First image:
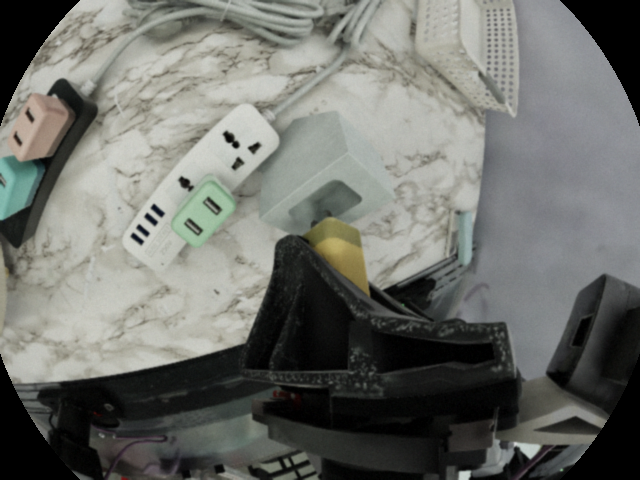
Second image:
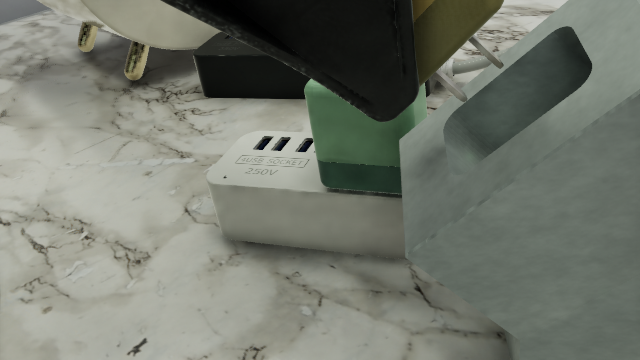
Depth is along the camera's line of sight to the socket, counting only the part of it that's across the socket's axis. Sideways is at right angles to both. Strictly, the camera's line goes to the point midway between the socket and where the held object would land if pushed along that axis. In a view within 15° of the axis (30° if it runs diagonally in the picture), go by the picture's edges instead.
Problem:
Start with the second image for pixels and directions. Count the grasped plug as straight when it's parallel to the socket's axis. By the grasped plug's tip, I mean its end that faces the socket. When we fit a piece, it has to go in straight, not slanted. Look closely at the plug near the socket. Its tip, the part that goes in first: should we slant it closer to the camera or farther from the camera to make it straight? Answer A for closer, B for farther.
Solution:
B
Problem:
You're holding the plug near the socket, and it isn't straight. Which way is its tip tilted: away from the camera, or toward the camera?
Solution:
toward
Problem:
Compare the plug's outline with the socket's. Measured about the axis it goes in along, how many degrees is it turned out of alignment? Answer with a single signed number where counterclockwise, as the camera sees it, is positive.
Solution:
+7 degrees
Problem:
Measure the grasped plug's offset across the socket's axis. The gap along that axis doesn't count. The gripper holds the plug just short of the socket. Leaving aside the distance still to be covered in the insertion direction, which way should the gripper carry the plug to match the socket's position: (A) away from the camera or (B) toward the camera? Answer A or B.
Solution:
B
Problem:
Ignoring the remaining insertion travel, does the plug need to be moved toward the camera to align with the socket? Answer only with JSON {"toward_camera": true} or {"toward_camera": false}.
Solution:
{"toward_camera": true}
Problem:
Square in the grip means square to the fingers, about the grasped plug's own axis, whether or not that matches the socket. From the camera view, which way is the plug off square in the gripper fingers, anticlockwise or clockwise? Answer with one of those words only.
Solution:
anticlockwise
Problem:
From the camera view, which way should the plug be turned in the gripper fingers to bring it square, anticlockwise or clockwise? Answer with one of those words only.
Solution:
clockwise
